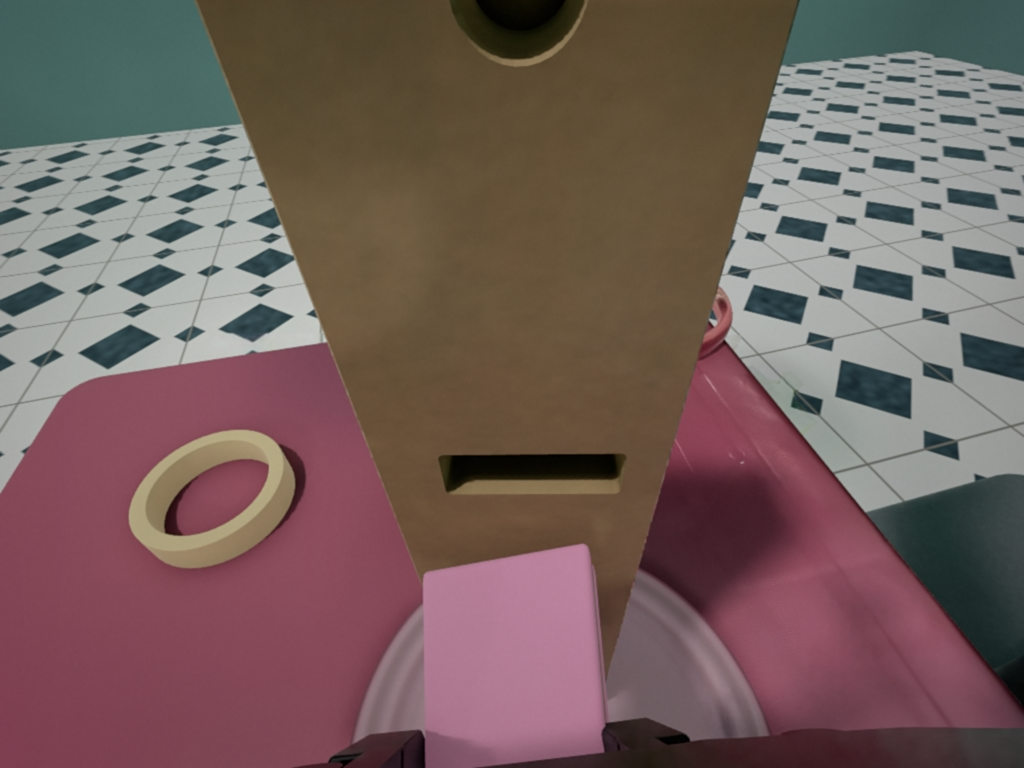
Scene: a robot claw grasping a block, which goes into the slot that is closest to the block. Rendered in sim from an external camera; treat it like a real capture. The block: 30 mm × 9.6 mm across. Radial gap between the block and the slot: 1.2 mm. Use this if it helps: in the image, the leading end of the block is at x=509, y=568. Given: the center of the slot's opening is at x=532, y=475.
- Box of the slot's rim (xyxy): [437, 453, 627, 494]
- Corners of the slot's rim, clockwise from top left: x=437, y=455, x=627, y=453, x=620, y=493, x=446, y=494
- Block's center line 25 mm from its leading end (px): x=516, y=730
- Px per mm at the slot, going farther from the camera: 3.3
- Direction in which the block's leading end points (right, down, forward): [-0.05, -0.67, 0.75]
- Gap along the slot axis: 11 mm
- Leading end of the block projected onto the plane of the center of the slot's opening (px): x=511, y=516
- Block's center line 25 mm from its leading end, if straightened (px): x=504, y=731

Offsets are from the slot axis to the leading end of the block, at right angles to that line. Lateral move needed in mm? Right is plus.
4 mm

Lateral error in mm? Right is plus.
-4 mm

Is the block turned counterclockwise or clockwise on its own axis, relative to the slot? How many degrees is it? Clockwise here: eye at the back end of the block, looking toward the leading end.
Counterclockwise, 11 deg

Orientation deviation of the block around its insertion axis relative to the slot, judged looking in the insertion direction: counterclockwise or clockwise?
counterclockwise

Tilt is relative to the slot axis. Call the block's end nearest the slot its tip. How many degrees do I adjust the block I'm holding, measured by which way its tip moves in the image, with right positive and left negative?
4°

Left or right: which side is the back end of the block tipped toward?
Right

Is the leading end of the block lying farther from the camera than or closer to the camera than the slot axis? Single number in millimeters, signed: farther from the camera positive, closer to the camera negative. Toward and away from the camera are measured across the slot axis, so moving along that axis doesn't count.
14

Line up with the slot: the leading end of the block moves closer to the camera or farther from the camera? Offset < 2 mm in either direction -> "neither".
Closer

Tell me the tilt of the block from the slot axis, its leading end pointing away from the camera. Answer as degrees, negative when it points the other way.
2
